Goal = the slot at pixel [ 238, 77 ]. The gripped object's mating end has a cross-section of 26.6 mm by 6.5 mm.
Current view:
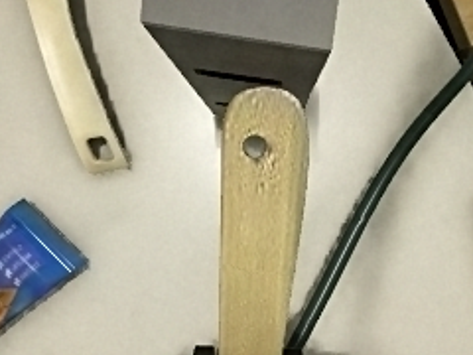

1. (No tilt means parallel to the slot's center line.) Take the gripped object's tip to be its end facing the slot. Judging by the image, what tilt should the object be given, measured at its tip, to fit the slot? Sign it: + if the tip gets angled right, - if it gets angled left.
4.1°

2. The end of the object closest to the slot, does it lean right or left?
It leans left.

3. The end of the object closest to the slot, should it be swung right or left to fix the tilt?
It should be swung right.

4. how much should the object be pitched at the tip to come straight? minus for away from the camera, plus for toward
-8.1°

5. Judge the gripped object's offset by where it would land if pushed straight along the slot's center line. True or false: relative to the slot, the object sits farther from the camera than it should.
False

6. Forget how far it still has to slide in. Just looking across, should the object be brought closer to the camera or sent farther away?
farther away

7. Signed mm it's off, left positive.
-10.0 mm

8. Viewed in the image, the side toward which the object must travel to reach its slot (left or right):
Left
